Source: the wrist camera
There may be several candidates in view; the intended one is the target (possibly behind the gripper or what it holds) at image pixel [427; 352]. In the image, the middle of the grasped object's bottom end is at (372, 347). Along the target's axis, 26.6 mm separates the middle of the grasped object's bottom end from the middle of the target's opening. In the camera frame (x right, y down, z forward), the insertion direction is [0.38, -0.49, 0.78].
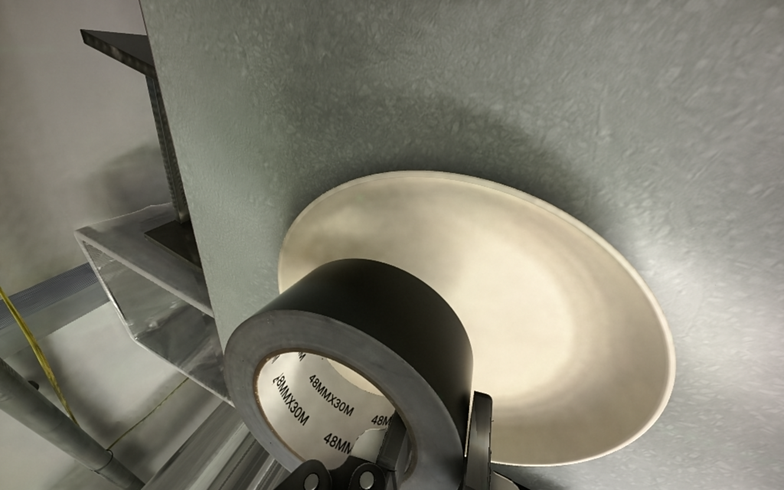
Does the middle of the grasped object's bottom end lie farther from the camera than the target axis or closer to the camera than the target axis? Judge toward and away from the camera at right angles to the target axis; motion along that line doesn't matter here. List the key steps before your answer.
Leading end at (372, 347), target at (427, 352)
Gap along the axis ≈ 26.6 mm
Pushed straight in, it lands at (389, 316)
Its miss has a component of 14.6 px closer to the camera
Scale that way ≈ 0.94 px/mm
Offset = 14.6 / 0.94 = 15.5 mm
Answer: Closer
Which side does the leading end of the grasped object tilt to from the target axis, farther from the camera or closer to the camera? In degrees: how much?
Farther, 10 degrees
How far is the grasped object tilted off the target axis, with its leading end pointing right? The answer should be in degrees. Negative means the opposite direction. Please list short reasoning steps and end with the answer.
Leading end at (372, 347)
50 mm back along its center line: (328, 423)
If it were straight, that would be at (325, 431)
The difference has a component of 1.4 px right
At about 2.23 px/mm, that's 1.4 / 2.23 = 0.6 mm
Its rear end leans asin(0.6 / 50) = 1° that way, so its leading end points left
Answer: -1
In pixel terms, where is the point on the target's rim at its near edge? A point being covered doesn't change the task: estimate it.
(514, 195)
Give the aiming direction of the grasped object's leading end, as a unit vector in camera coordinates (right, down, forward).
[0.32, -0.35, 0.88]
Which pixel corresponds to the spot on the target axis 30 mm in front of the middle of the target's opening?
(413, 391)
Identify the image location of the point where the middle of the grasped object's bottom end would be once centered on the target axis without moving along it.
(415, 386)
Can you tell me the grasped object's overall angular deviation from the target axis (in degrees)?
10 degrees
